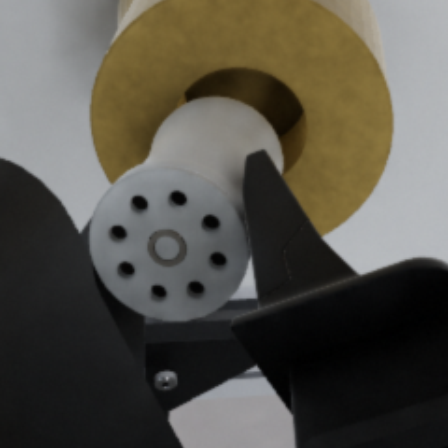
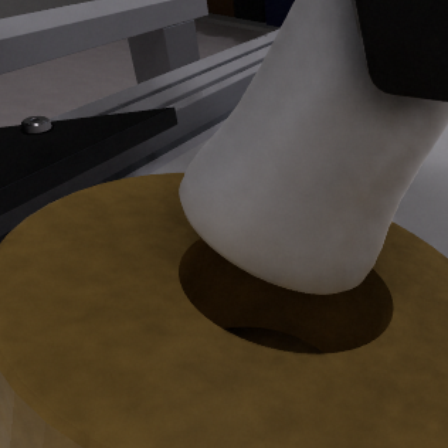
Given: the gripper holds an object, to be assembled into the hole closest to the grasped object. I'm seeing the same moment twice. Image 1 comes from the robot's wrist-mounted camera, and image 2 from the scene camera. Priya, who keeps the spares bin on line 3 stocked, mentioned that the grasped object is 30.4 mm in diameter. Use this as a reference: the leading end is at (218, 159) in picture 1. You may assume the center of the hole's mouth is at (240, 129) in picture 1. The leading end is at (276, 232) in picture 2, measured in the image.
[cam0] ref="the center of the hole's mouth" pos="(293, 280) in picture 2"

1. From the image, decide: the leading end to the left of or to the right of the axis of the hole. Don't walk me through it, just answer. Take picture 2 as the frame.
Left
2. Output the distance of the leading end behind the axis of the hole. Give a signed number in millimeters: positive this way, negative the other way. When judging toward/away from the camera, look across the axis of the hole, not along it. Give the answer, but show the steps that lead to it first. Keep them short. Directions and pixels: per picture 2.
Picture 2: leading end at (276, 232), hole at (293, 280)
Picture 1: leading end at (218, 159), hole at (240, 129)
Let g be the gap along the axis, d the offset away from picture 2's camera, and s the offset to the right in picture 2
s ≈ -4.4 mm
In picture 2 it looks 6.4 mm out along the axis: 0.84 g + 0.54 d + 0.02 s = 6.4
In picture 1 it looks -3.9 mm across the axis (right is positive): -0.91 d - 0.4 s = -3.9
Solving: g = 3.7 mm, d = 6.2 mm
=> 6.2
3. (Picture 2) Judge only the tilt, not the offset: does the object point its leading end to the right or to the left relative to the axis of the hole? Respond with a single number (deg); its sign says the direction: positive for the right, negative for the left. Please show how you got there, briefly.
Leading end at (276, 232)
20 mm back along its center line: (341, 122)
If it were straight, that would be at (311, 110)
The difference has a component of 31.7 px to the right
At about 7.31 px/mm, that's 31.7 / 7.31 = 4.3 mm
Its back end leans asin(4.3 / 20) = 12° that way, so its leading end points to the left
=> -12
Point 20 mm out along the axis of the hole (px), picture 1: (233, 171)
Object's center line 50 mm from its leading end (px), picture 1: (173, 237)
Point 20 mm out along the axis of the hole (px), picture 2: (332, 158)
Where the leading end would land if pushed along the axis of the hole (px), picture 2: (270, 252)
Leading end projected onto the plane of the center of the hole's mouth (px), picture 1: (219, 151)
